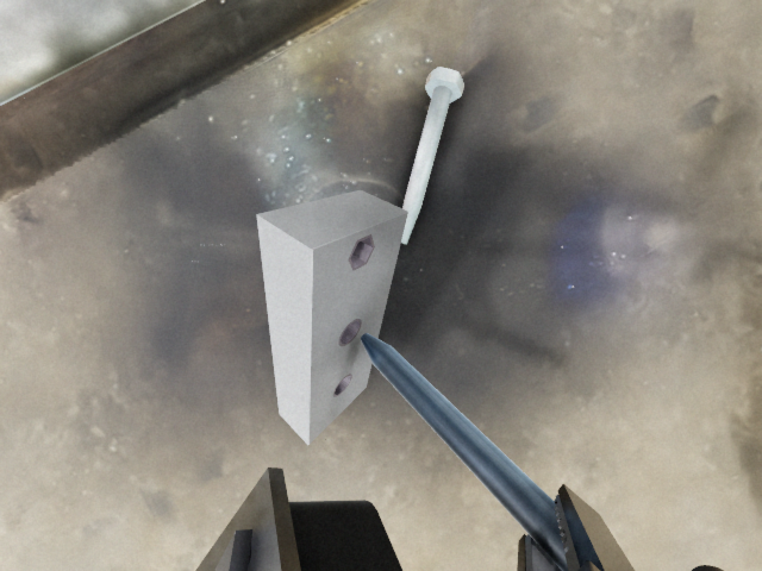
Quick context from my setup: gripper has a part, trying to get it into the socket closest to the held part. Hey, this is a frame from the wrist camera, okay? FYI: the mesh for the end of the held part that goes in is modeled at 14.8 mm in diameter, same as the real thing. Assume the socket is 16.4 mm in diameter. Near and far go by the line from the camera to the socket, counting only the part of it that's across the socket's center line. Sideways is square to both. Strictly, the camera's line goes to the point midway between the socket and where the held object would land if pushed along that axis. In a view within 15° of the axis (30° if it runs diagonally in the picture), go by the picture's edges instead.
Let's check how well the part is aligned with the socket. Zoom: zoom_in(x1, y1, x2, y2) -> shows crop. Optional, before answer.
zoom_in(310, 270, 430, 390)
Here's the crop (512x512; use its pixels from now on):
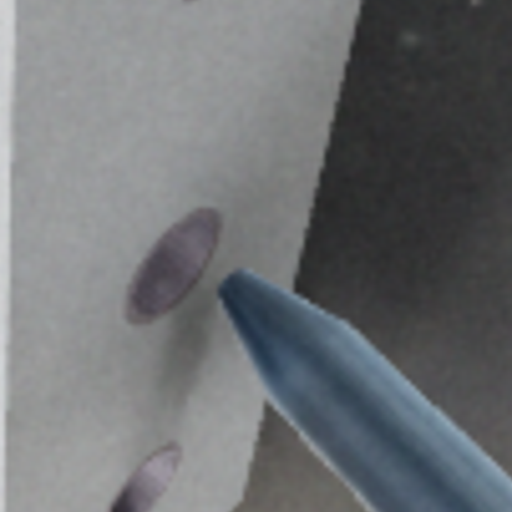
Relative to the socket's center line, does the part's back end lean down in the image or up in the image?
Down
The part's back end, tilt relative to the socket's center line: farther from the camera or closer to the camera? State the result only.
Closer
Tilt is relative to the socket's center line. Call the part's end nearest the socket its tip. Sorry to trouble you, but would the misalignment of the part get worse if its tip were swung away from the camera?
Yes
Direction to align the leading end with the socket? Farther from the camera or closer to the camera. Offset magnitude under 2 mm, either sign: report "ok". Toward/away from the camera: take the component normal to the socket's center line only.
Closer
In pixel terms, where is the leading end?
[231, 283]
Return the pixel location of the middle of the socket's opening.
[174, 267]
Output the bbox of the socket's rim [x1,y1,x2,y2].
[133, 218, 213, 316]
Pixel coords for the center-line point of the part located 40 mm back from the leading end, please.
[413, 468]
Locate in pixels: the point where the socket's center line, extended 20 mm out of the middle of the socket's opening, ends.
[281, 348]
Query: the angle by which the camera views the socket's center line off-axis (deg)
66°
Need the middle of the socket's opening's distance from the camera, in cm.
17.0 cm
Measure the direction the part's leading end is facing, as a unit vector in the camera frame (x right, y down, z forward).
[-0.61, -0.46, 0.64]
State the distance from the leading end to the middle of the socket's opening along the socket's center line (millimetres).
5.3 mm
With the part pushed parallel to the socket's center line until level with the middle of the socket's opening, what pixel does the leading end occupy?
[204, 263]
